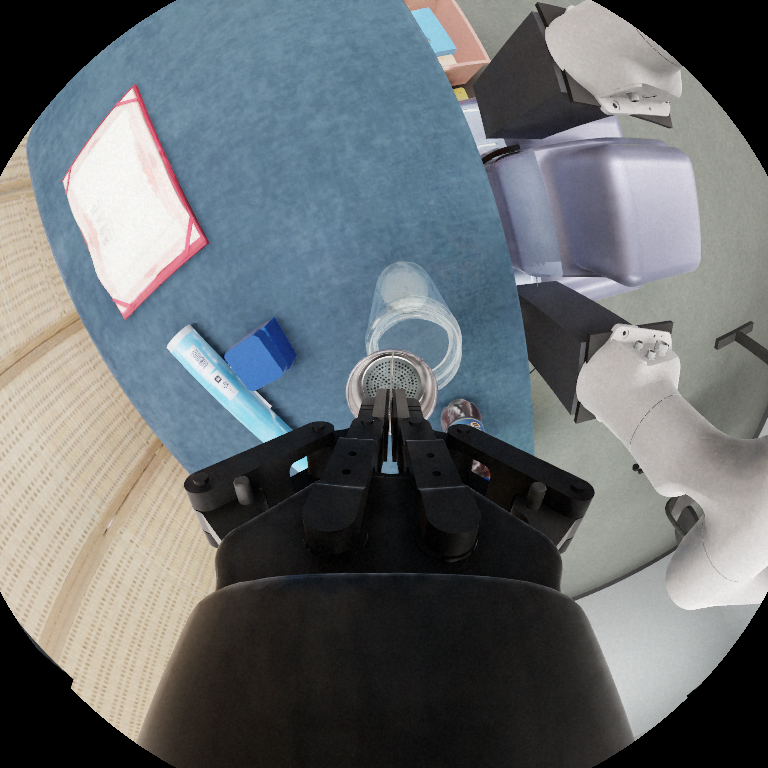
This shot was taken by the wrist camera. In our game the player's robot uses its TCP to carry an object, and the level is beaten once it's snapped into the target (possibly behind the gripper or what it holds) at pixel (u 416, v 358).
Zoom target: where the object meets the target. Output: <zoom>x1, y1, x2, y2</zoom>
<zoom>300, 270, 500, 470</zoom>
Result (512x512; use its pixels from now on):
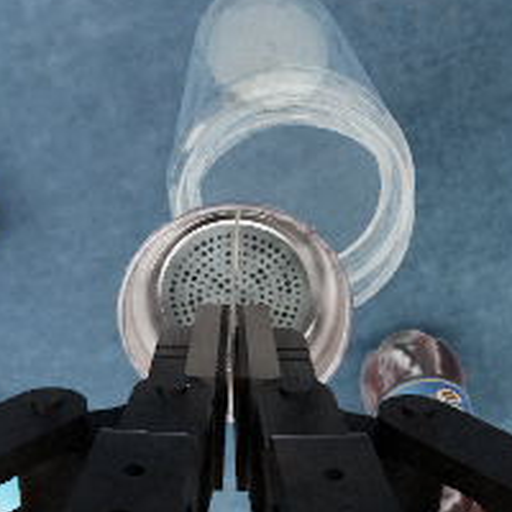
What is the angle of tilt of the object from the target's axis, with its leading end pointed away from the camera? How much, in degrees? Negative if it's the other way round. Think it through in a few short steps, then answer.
If it were straight, the object would be seen about 32° from end-on
It's seen about 20° from end-on
Its rear end leans 32 - 20 = 12° closer to the camera, so its leading end points farther from the camera
Final answer: 12
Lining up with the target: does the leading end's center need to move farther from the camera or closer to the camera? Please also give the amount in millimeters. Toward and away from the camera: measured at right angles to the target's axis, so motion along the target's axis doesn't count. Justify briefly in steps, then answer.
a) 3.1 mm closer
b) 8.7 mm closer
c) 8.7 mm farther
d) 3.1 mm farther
Leading end at [235, 295], target at [297, 226]
Gap along the axis ≈ 15.7 mm
Pushed straight in, it lands at [234, 262]
Its miss has a component of 30.6 px farther from the camera
Scale that way ≈ 3.53 px/mm
Offset = 30.6 / 3.53 = 8.7 mm
Final answer: b
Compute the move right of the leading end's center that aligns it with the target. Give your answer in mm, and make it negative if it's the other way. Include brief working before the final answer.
Leading end at [235, 295], target at [297, 226]
Gap along the axis ≈ 15.7 mm
Pushed straight in, it lands at [234, 262]
Its miss has a component of 65.7 px left
Scale that way ≈ 4.01 px/mm
Offset = 65.7 / 4.01 = 16.4 mm
Final answer: 16.4
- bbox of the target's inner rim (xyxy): [191, 126, 399, 314]
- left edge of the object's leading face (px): [143, 304]
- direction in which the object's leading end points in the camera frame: [0.01, -0.34, 0.94]
